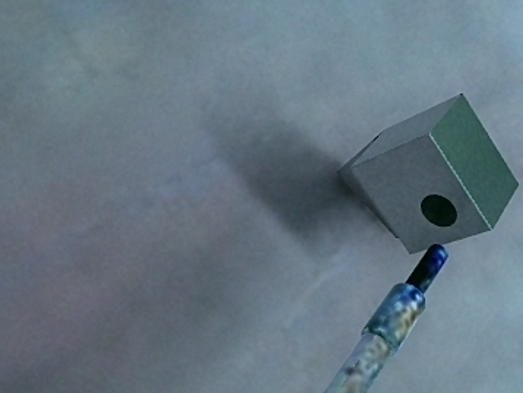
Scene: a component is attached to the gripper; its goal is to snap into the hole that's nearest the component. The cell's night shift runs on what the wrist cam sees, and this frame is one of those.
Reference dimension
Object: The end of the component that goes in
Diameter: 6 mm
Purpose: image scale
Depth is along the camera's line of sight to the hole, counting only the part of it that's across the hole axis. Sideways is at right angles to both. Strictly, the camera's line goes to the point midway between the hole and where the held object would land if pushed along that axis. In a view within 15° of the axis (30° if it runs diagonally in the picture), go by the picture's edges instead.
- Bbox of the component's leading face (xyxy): [429, 242, 449, 259]
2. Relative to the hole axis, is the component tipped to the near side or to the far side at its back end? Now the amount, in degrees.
Far side, 1.9°
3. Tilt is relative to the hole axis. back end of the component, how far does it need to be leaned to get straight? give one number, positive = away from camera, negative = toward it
-1.9°
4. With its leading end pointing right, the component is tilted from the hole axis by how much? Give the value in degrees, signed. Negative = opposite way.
0.3
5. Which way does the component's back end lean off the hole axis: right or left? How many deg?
Left, 0.3°
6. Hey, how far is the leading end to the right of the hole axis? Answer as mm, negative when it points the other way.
6
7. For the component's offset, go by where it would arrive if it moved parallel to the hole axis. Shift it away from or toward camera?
Toward
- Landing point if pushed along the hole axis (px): (450, 234)
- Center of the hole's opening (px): (438, 210)
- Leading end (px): (439, 250)
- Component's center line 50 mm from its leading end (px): (352, 382)
